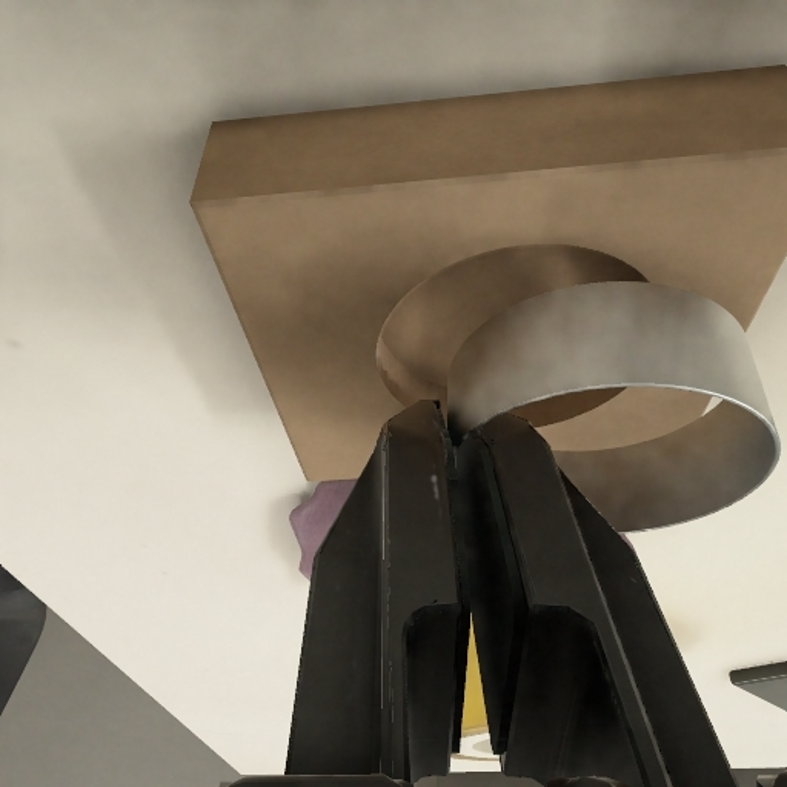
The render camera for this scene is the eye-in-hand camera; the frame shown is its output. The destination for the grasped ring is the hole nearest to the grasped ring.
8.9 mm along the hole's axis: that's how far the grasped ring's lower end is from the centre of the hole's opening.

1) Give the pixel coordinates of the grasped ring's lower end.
[590, 382]

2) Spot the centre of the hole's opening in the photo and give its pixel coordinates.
[516, 354]

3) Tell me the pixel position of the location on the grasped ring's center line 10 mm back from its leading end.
[597, 433]

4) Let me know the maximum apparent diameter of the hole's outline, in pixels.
291 px

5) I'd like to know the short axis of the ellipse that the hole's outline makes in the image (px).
182 px

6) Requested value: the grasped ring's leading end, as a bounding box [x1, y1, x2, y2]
[448, 281, 749, 452]

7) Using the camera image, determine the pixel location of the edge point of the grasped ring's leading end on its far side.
[600, 451]

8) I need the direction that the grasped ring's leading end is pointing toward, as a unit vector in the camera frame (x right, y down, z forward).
[0.07, -0.82, 0.57]

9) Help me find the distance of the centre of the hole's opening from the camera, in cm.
11.6 cm

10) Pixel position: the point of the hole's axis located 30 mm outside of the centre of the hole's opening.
[543, 506]

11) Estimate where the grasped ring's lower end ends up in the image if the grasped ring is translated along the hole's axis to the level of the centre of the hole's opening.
[580, 341]

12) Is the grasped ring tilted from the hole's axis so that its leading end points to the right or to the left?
right

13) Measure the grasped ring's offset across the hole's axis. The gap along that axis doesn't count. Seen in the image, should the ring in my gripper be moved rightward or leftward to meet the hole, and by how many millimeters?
Leftward, 11.1 mm

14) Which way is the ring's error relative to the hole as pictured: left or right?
Right
